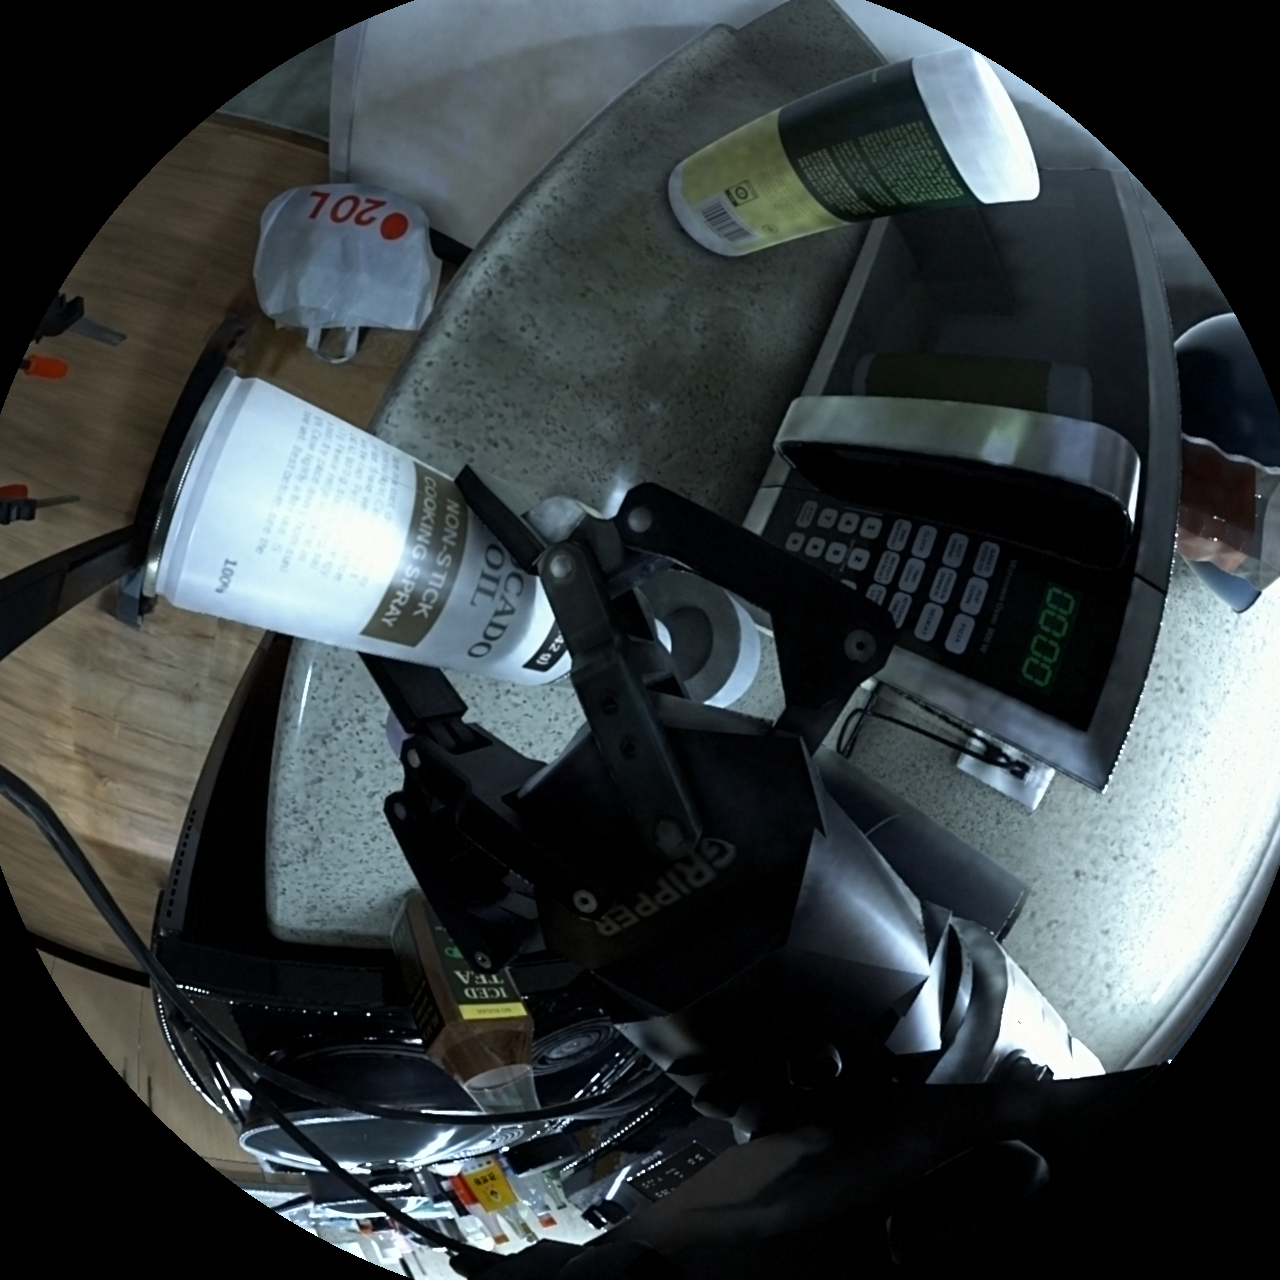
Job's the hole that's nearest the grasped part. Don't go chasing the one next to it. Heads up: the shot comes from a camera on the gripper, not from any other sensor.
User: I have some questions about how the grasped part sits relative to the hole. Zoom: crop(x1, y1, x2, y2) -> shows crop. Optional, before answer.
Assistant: crop(260, 380, 760, 880)
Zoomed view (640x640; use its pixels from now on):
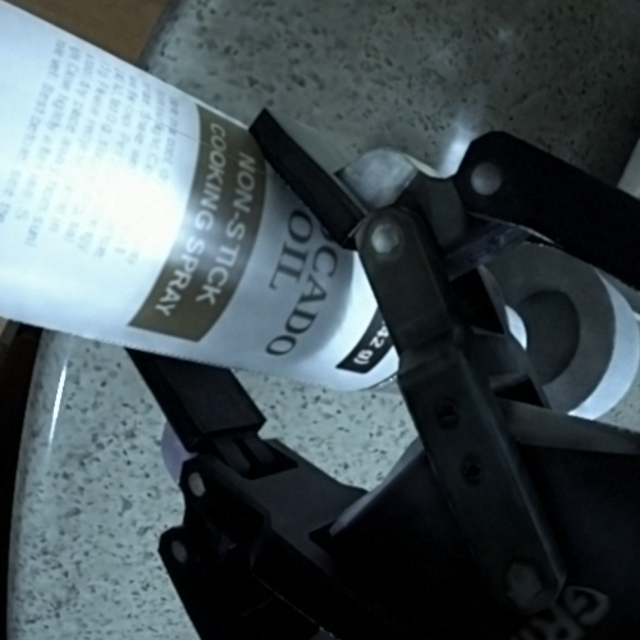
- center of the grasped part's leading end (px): (491, 344)
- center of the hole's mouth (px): (525, 332)
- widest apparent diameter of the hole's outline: 114 px
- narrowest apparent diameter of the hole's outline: 105 px
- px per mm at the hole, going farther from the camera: 2.5
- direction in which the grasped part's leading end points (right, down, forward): [0.51, 0.20, 0.84]
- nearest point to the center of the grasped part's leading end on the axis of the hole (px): (520, 330)
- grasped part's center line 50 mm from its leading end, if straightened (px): (421, 323)
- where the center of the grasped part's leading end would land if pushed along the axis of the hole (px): (495, 345)

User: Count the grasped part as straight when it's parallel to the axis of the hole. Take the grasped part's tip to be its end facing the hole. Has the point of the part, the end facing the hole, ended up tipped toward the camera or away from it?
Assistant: Toward the camera

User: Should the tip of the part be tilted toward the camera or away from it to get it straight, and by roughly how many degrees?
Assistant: Away from the camera, 6.6°

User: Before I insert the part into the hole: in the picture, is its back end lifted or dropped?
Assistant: Lifted

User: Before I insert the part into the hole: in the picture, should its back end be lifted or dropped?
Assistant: Dropped

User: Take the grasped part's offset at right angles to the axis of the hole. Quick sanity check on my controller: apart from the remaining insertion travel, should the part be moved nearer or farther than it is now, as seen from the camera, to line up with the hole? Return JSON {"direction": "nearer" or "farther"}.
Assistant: {"direction": "nearer"}

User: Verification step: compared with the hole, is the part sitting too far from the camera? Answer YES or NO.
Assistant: YES
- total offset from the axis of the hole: 12.8 mm
